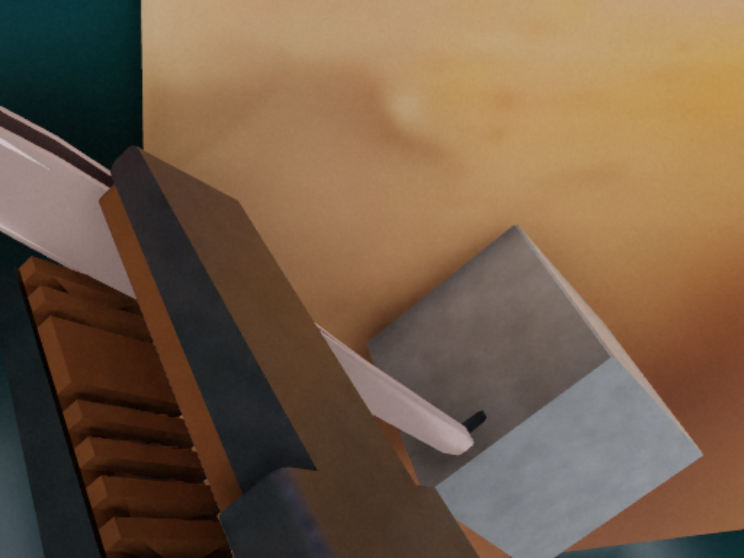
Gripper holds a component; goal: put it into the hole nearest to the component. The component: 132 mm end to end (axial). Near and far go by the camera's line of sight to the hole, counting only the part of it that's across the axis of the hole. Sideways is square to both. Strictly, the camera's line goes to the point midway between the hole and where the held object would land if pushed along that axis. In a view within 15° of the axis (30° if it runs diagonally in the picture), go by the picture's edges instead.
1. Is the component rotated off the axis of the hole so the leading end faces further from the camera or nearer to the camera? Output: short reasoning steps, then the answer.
If it were straight, the component would be seen about 42° from end-on
It's seen about 38° from end-on
Its tail end leans 42 - 38 = 4° nearer to the camera, so its leading end points further from the camera
Answer: further
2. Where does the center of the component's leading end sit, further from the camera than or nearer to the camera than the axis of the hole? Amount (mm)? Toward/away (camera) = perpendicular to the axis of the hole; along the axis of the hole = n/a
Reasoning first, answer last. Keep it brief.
Leading end at (464, 445), hole at (469, 425)
Gap along the axis ≈ 3.7 mm
Pushed straight in, it lands at (476, 455)
Its miss has a component of 23.3 px nearer to the camera
Scale that way ≈ 4.46 px/mm
Offset = 23.3 / 4.46 = 5.2 mm
Answer: 5.2 mm nearer
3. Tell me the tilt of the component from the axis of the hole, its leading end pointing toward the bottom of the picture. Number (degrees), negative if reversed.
-4
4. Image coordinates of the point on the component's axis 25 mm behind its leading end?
(371, 389)
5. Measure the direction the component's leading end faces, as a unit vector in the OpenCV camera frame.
[0.61, 0.46, 0.65]
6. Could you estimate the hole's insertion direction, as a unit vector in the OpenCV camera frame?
[0.61, 0.54, 0.58]
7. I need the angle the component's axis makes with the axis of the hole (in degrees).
6
